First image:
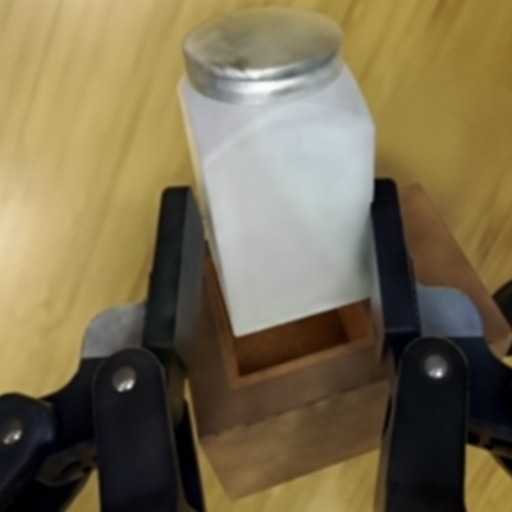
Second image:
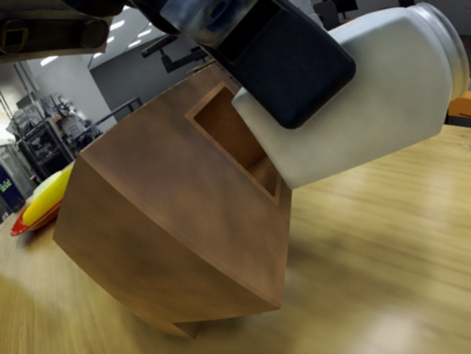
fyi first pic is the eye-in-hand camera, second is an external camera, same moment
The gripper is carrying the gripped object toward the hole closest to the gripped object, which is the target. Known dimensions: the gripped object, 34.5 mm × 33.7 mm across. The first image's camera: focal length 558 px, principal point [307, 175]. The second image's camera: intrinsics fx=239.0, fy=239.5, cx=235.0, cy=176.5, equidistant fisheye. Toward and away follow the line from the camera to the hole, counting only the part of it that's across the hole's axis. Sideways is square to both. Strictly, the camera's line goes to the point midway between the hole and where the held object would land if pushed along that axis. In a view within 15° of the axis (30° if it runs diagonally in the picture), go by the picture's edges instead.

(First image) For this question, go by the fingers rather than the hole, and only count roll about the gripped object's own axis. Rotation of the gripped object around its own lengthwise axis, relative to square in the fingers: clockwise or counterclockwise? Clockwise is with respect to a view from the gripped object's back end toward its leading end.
counterclockwise

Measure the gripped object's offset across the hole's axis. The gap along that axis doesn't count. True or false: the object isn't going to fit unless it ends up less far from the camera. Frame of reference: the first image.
True

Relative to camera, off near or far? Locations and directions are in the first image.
Far

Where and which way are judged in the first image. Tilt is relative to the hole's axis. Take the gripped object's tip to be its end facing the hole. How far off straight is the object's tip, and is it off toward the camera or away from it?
11°, toward the camera

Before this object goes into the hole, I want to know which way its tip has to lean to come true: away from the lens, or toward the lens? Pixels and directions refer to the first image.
Away from the lens
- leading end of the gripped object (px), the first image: [285, 270]
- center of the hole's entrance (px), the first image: [288, 296]
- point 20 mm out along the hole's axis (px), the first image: [283, 254]
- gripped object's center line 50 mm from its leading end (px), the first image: [268, 103]
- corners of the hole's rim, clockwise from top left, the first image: [210, 263], [329, 230], [375, 334], [237, 378]
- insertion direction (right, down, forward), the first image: [0.03, 0.68, 0.73]
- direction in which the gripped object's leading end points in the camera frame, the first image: [0.05, 0.81, 0.59]
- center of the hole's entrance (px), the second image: [246, 133]
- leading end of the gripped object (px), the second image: [270, 124]
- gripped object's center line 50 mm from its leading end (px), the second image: [404, 64]
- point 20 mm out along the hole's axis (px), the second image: [289, 100]
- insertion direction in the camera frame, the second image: [-0.68, 0.48, 0.55]
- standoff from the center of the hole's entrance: 9 mm
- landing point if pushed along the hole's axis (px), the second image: [251, 139]
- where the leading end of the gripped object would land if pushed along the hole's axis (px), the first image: [287, 288]

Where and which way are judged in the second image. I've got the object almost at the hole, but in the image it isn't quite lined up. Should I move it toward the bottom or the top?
top

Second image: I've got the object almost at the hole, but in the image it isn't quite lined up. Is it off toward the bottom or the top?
bottom
